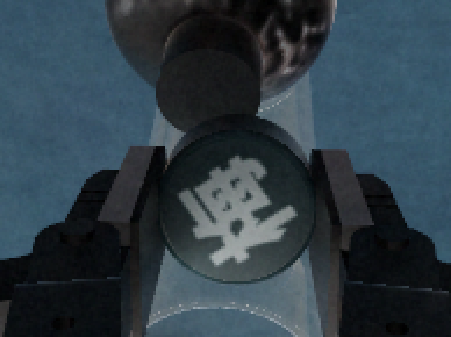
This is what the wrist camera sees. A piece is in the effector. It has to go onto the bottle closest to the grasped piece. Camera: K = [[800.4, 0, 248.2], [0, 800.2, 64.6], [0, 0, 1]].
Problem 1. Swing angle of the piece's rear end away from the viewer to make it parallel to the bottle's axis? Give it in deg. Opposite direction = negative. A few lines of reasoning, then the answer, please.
If it were straight, the piece would be seen about 39° from end-on
It's seen about 18° from end-on
Its rear end leans 39 - 18 = 21° toward the viewer, so its leading end points away from the viewer
=> +21

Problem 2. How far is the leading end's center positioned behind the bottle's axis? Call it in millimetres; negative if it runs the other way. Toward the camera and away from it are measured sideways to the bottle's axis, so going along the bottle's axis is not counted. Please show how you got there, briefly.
Leading end at (237, 186), bottle at (208, 95)
Gap along the axis ≈ 27.5 mm
Pushed straight on, it lands at (241, 110)
Its miss has a component of 12.0 px away from the viewer
Scale that way ≈ 3.69 px/mm
Offset = 12.0 / 3.69 = 3.3 mm
=> +3.3
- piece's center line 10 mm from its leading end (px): (237, 202)
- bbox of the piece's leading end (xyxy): [163, 113, 311, 256]
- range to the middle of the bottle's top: 18.2 cm
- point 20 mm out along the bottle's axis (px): (202, 147)
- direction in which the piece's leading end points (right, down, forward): [0.00, -0.16, 0.99]
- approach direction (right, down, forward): [0.02, -0.50, 0.86]
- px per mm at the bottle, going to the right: 4.4
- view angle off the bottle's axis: 33 deg
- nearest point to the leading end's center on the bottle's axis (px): (199, 169)
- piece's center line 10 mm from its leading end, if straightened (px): (236, 219)
